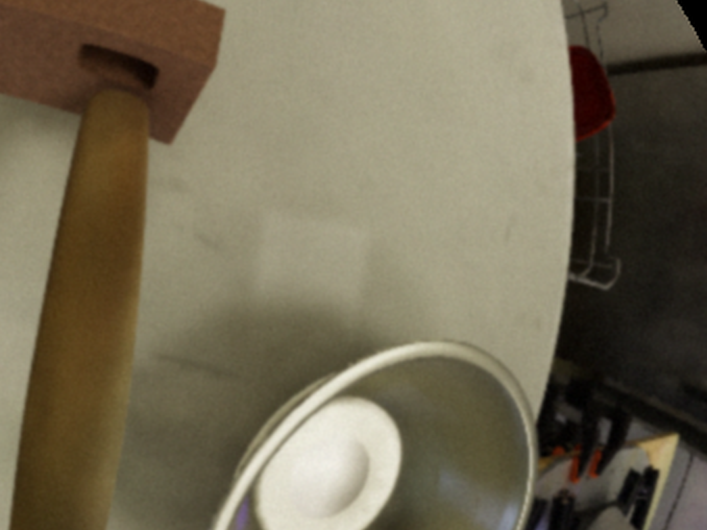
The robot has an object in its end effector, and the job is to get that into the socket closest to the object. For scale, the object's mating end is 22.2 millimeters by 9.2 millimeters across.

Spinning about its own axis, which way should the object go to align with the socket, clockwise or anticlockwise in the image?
It should go clockwise.
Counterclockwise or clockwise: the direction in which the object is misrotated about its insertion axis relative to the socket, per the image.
counterclockwise
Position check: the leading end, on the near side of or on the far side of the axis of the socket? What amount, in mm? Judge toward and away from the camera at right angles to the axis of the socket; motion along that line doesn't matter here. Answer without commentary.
12 mm to the far side
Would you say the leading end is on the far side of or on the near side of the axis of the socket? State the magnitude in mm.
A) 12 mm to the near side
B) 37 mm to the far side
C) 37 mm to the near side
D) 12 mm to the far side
D
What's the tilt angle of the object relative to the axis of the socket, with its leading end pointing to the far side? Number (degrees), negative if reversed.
+9
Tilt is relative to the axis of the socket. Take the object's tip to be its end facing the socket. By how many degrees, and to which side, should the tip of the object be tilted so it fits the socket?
7° to the right
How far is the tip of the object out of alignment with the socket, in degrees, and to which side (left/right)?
7 degrees, left
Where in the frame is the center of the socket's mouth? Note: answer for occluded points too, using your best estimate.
(116, 66)
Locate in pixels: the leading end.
(117, 100)
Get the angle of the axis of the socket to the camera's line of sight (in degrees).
45
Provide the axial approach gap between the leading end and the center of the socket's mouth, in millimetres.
4
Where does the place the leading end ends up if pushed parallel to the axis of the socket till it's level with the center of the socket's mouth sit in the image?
(120, 93)
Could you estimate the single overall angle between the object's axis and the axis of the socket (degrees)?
11
